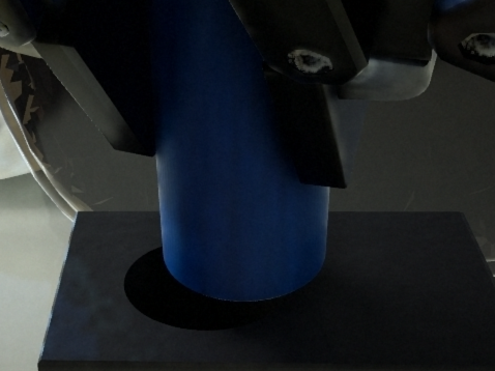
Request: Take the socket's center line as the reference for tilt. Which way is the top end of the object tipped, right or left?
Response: It's tipped left.
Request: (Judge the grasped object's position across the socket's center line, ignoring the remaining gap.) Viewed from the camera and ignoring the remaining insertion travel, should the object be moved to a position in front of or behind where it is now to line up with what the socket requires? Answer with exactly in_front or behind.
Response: behind
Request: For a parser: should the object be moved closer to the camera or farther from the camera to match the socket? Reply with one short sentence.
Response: It should be moved farther from the camera.
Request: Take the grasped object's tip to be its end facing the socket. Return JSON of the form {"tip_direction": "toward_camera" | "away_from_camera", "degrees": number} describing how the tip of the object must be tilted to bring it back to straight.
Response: {"tip_direction": "toward_camera", "degrees": 4}
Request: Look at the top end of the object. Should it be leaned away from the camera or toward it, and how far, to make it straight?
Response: Away from the camera, 4 degrees
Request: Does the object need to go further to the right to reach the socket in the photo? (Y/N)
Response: N
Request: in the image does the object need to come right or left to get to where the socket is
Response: left
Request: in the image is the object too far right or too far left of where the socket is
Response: too far right
